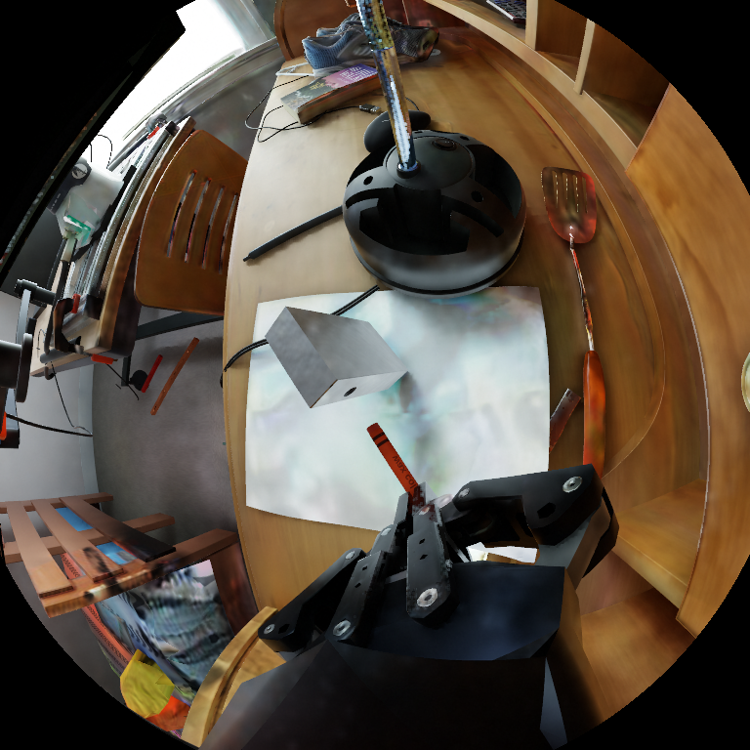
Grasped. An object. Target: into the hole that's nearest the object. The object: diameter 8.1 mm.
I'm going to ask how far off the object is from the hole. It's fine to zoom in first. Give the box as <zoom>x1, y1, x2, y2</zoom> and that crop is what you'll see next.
<zoom>310, 380, 420, 490</zoom>
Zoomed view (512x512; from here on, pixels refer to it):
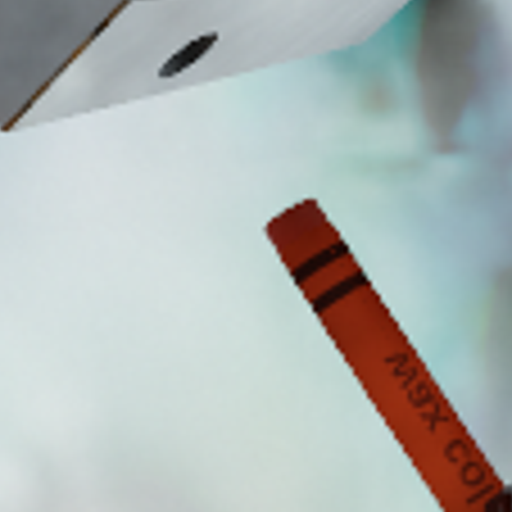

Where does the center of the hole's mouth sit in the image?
[188, 55]

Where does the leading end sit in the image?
[288, 212]

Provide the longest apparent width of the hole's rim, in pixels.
72

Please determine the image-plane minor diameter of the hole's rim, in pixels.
19

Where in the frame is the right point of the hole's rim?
[217, 34]

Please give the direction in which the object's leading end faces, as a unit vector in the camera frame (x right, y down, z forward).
[-0.53, -0.79, 0.31]

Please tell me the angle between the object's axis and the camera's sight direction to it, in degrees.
80

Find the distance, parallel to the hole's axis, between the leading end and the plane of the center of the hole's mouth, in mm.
25.0 mm

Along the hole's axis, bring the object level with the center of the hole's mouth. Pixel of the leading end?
[173, 57]

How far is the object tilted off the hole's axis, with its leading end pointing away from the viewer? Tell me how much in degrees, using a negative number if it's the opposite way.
3

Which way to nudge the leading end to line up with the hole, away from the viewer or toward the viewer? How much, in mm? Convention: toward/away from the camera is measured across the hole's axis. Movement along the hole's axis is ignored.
Hard to tell from this view: somewhere between 2.0 mm away and 12.0 mm away. A closer look or another angle would help.
